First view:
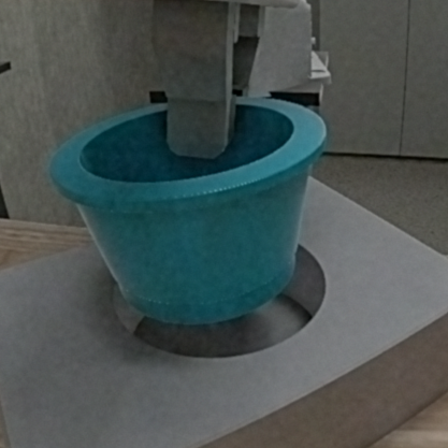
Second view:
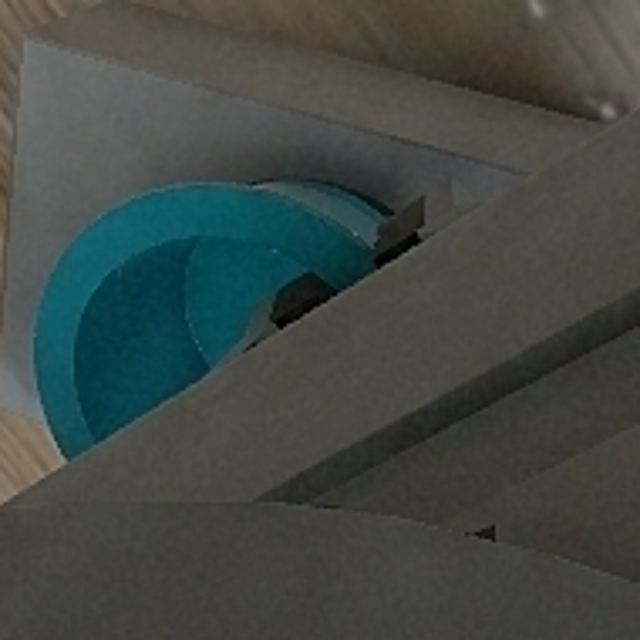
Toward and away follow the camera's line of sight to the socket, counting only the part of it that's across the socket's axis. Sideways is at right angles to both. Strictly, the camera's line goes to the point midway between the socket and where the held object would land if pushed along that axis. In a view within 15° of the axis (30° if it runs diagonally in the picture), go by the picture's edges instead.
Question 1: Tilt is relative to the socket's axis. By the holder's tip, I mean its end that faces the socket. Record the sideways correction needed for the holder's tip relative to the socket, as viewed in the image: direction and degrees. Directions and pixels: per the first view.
Left, 3.1°
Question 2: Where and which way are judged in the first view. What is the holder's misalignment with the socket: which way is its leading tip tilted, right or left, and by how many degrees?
Right, 3.1 degrees
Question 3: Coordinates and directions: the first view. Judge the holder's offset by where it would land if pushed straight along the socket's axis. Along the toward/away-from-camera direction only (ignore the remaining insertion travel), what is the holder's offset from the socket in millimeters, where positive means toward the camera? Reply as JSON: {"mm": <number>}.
{"mm": -4.2}
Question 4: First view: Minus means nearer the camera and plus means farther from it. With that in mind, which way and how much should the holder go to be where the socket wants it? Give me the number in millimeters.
-4.2 mm
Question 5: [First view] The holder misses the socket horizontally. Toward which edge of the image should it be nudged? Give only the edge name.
right
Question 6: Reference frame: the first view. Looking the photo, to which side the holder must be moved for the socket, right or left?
Right
